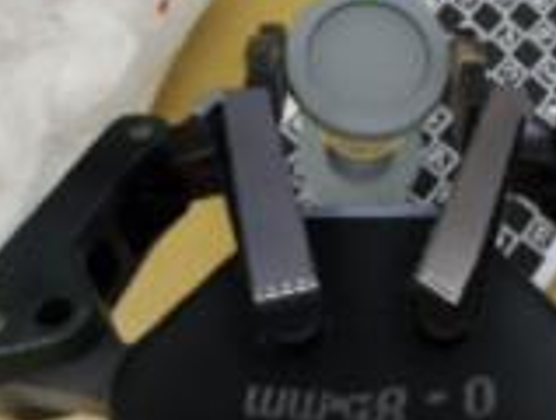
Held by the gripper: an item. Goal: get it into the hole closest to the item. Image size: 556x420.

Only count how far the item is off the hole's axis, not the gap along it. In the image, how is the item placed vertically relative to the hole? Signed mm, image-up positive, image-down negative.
-13.0 mm
